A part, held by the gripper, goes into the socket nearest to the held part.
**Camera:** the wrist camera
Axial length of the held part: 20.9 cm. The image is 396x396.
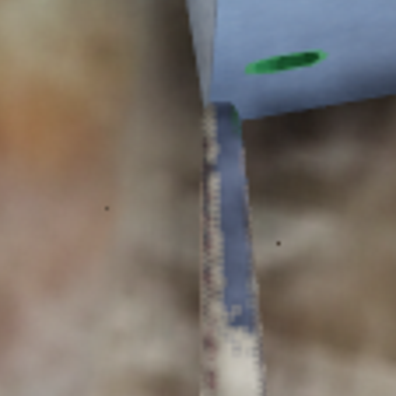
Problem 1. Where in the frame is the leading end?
(220, 105)
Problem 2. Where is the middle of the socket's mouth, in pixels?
(286, 62)
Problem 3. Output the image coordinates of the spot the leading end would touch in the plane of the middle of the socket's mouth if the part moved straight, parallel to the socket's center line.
(216, 81)
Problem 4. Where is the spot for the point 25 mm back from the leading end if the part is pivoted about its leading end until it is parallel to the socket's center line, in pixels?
(261, 355)
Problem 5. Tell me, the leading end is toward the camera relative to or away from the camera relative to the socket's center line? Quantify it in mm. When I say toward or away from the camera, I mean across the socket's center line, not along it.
away, 1.3 mm
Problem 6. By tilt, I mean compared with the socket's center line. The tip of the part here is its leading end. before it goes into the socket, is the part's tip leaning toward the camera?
no
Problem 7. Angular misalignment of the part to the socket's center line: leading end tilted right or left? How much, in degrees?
right, 5°
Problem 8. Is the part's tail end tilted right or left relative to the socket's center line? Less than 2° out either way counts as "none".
left
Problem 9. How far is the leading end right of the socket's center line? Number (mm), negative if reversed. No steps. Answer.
-7.0
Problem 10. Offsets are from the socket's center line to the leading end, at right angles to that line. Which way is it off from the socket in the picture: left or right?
Left
